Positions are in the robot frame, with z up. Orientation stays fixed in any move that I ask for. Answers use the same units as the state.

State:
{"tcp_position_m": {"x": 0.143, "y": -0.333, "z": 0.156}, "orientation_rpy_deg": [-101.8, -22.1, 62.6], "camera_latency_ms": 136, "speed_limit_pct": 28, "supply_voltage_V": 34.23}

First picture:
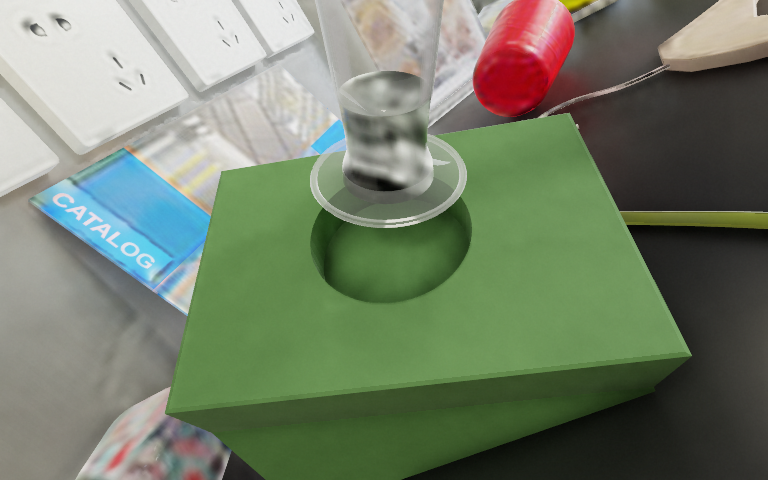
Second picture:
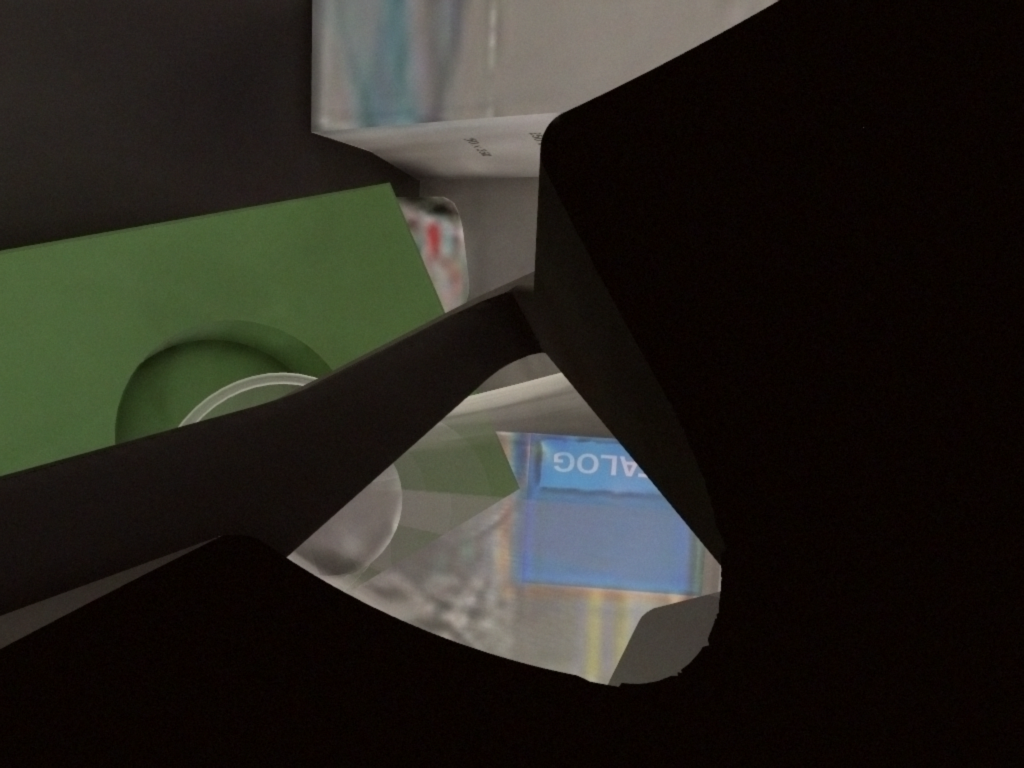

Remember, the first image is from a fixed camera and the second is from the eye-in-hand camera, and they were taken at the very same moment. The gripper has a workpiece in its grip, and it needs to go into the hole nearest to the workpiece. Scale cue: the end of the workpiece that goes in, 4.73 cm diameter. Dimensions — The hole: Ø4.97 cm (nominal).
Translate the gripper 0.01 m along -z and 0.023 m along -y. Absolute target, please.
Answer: {"x": 0.143, "y": -0.356, "z": 0.146}
